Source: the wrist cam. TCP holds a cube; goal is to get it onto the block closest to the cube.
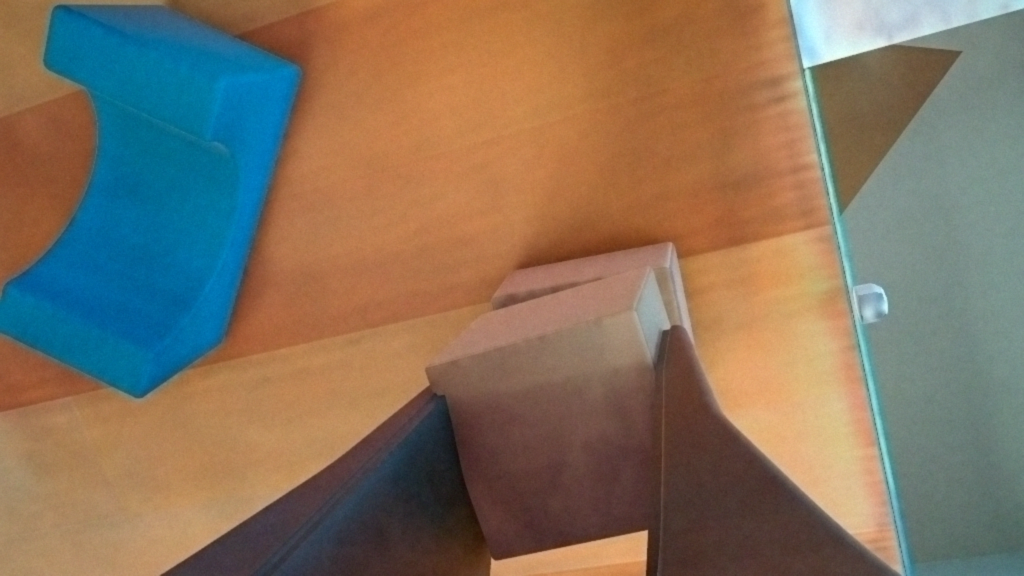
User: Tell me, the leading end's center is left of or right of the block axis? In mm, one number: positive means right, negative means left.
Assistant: -0.4
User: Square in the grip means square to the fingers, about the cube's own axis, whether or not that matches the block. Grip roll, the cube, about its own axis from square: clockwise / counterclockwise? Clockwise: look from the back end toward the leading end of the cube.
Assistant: counterclockwise
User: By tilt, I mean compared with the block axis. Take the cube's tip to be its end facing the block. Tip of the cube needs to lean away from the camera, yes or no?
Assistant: No
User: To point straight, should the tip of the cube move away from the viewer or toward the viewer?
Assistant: toward
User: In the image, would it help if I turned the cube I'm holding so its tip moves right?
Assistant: No
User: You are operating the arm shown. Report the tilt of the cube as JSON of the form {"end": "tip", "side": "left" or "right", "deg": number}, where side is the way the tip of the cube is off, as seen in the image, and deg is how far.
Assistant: {"end": "tip", "side": "right", "deg": 2}
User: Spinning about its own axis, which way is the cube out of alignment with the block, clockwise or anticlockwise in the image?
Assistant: It's out anticlockwise.
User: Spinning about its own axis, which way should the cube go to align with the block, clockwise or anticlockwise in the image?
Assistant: It should go clockwise.
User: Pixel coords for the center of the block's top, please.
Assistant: (596, 363)
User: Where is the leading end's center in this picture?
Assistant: (590, 374)
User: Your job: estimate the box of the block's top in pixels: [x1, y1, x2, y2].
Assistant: [487, 264, 705, 452]
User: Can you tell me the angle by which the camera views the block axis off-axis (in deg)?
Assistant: 24 degrees
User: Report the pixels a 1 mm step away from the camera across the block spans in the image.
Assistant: 5.5
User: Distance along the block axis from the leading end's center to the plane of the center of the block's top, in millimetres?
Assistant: 4.1 mm
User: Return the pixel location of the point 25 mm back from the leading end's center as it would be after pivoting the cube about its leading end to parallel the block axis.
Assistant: (568, 447)
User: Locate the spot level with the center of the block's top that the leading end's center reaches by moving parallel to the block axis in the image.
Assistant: (593, 364)
